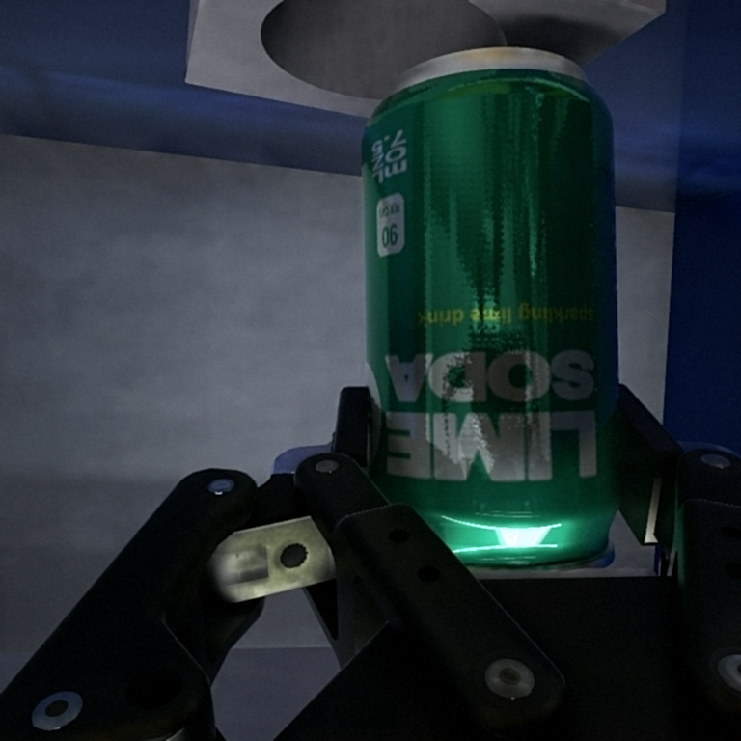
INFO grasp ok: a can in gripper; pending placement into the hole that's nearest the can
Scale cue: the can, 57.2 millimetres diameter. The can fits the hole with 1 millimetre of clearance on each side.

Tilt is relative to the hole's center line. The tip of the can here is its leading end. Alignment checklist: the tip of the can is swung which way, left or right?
left
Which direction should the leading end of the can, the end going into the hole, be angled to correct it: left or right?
right
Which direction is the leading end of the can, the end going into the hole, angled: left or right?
left
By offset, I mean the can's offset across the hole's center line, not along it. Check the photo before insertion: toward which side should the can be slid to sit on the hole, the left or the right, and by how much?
The left, 24 mm
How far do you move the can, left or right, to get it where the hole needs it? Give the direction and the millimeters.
24 mm left
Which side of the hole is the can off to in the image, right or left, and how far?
Right, 24 mm
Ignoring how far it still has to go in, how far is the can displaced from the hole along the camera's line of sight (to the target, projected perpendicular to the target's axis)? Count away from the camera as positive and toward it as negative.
-5 mm
